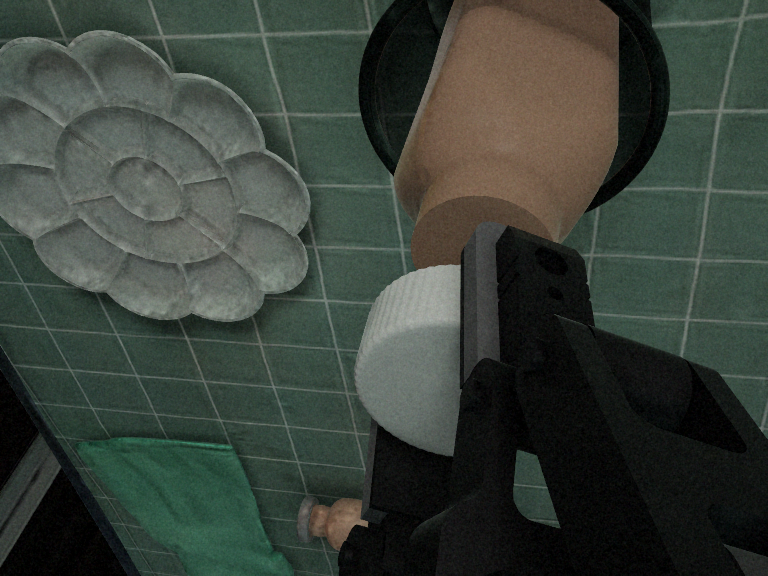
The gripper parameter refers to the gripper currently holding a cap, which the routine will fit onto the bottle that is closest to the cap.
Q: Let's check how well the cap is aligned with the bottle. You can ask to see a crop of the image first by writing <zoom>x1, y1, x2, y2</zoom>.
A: <zoom>200, 130, 600, 530</zoom>
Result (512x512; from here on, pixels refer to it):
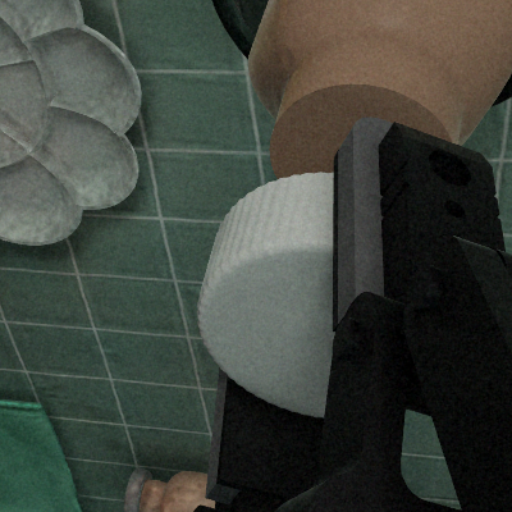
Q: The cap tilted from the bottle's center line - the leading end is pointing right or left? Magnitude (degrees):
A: left, 1 degree
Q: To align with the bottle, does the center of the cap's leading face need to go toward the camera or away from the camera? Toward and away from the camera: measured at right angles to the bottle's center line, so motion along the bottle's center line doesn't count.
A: away
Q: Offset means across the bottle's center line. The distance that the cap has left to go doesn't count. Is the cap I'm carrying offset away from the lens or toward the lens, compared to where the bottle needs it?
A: It's offset toward the lens.
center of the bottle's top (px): (361, 161)
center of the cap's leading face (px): (337, 268)
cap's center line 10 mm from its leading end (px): (329, 313)
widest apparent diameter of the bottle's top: 189 px
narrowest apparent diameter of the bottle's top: 143 px
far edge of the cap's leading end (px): (322, 348)
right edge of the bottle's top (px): (455, 178)
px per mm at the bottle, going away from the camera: 4.1
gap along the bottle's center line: 30.0 mm
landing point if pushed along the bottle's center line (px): (360, 152)
